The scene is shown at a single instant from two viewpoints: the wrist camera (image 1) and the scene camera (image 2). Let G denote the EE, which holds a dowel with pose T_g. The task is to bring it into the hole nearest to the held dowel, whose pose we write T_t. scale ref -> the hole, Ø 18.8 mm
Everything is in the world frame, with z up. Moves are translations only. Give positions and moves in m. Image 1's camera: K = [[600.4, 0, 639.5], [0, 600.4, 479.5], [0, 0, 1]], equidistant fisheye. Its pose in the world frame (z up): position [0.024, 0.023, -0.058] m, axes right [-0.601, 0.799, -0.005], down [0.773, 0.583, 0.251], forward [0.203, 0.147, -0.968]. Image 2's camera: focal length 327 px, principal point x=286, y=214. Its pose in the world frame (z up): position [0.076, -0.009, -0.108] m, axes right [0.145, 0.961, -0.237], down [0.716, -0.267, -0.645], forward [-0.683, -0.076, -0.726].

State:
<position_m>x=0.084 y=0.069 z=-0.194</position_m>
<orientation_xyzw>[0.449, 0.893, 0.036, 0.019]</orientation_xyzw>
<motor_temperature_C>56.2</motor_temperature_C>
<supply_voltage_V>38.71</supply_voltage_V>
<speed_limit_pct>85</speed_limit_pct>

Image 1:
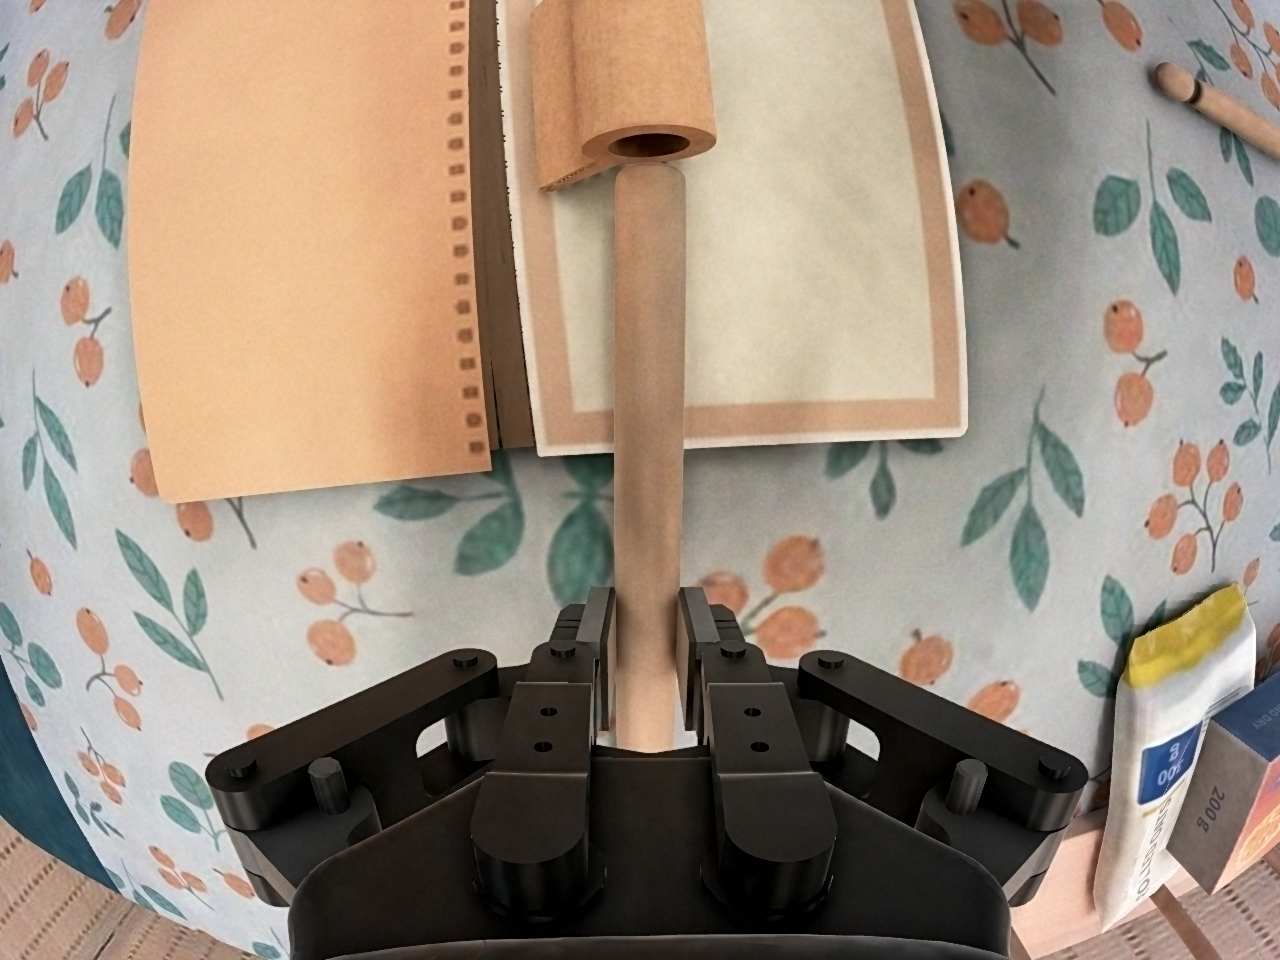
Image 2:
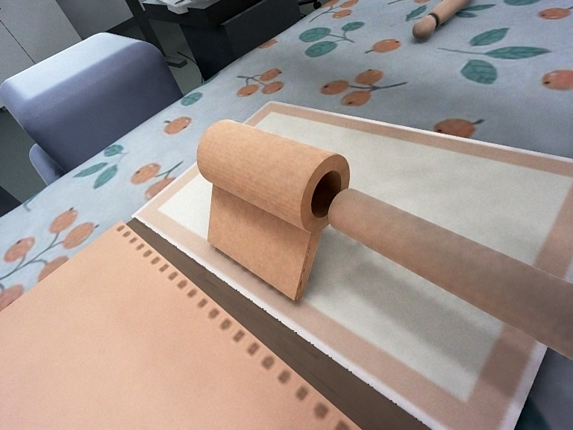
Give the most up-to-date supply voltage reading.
38.71 V
